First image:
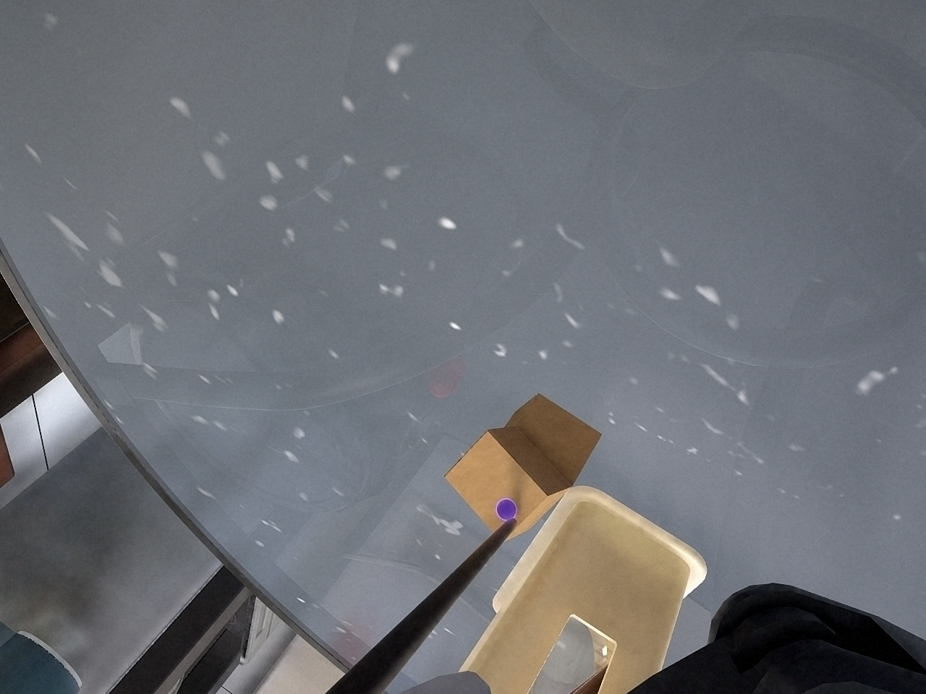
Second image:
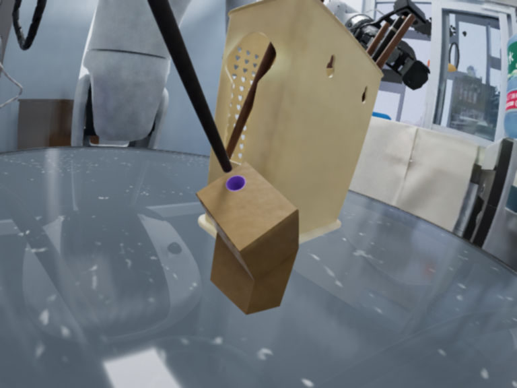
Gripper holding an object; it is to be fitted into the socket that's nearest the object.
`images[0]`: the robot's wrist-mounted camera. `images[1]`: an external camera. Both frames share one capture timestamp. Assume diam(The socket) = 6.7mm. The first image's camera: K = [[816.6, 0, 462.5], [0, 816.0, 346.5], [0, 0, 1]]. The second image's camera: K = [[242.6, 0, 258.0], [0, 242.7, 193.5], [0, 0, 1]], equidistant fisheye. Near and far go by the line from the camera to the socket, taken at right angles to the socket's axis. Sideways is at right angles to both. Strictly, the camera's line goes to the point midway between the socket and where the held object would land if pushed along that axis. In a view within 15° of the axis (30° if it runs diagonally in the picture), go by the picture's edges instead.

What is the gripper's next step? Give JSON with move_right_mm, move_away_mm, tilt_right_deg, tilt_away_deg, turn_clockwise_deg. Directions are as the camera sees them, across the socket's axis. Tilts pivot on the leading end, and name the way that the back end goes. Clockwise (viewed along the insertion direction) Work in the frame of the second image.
{"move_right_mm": 1.1, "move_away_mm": -4.7, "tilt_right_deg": 4, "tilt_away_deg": -7, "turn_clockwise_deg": 0}
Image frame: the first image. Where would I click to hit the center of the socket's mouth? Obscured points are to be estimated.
[506, 509]
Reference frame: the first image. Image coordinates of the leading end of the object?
[512, 522]
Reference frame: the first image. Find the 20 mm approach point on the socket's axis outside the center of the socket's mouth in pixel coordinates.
[484, 518]
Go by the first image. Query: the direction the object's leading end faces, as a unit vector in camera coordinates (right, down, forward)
[0.28, -0.03, 0.96]
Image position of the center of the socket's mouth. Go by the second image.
[235, 183]
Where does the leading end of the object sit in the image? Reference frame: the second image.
[228, 170]
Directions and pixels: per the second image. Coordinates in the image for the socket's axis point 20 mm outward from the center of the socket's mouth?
[222, 141]
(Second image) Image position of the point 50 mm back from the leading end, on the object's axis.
[172, 37]
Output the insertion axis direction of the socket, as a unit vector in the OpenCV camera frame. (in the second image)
[0.14, 0.60, 0.79]
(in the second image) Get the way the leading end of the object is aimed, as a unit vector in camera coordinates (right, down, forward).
[0.24, 0.67, 0.70]
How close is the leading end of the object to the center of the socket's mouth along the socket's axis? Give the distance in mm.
2.7 mm
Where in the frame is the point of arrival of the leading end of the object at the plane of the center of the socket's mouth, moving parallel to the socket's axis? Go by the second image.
[230, 175]
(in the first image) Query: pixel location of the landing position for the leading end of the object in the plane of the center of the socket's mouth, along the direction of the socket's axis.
[515, 521]
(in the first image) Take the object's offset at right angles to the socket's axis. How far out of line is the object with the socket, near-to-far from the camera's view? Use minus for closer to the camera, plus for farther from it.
-1.3 mm
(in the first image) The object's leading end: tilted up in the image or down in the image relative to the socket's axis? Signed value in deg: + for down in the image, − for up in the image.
-7
